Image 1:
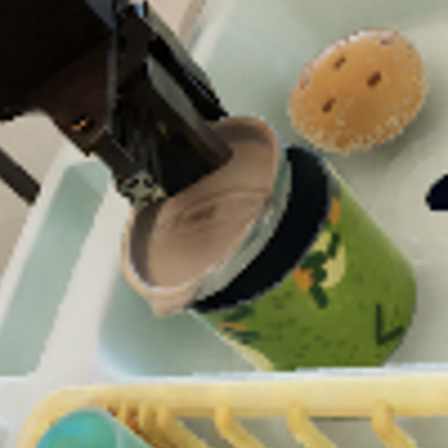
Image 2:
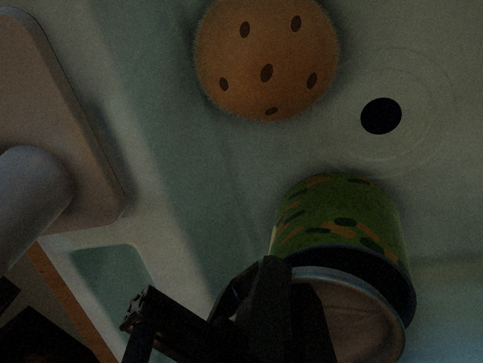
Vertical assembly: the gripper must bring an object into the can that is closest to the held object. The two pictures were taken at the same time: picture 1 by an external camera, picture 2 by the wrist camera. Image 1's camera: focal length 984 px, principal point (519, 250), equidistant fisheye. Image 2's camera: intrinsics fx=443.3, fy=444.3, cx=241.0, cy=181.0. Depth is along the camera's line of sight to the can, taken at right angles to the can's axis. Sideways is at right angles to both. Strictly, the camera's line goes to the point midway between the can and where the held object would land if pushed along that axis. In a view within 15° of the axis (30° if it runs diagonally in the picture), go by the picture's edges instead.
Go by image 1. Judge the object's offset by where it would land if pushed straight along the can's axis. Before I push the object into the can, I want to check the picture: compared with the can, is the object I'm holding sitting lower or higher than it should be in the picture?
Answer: lower

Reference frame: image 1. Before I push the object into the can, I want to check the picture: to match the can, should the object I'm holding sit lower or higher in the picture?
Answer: higher

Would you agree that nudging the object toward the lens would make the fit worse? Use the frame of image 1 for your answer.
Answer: No

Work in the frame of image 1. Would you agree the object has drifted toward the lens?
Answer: No

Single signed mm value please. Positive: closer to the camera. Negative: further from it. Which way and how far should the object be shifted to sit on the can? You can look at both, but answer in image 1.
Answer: 4.9

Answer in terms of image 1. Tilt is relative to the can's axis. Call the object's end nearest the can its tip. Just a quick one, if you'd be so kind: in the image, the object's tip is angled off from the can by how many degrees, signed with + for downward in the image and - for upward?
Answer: -3°

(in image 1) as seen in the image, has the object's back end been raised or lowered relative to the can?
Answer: it's been lowered.

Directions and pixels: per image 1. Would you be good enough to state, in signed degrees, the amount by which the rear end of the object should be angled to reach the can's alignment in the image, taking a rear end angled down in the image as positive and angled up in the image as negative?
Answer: -3°
